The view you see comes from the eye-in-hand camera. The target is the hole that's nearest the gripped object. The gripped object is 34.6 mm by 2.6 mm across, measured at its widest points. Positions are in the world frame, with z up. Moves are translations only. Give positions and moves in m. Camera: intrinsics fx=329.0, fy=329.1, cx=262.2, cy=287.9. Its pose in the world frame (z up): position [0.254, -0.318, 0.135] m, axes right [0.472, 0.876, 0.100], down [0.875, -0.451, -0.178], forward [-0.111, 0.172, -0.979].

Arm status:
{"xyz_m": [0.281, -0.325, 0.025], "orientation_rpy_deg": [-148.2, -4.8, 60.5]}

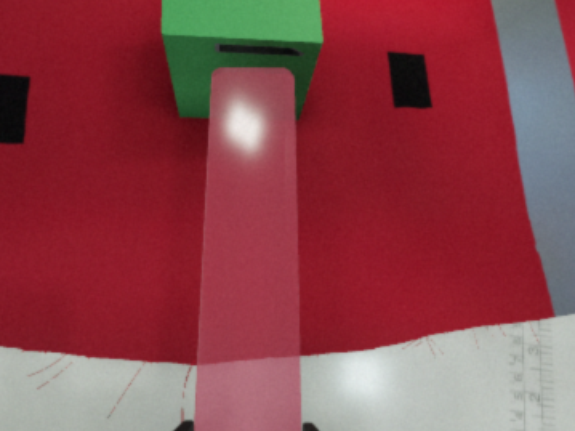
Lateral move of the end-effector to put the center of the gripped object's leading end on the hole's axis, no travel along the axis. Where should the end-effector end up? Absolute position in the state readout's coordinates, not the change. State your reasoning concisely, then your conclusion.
Now at [0.281, -0.325, 0.025]
Move by [0.002, 0.003, -0.004]
x: 0.281 + 0.002 = 0.283
y: -0.325 + 0.003 = -0.322
z: 0.025 - 0.004 = 0.021
Final answer: [0.283, -0.322, 0.021]
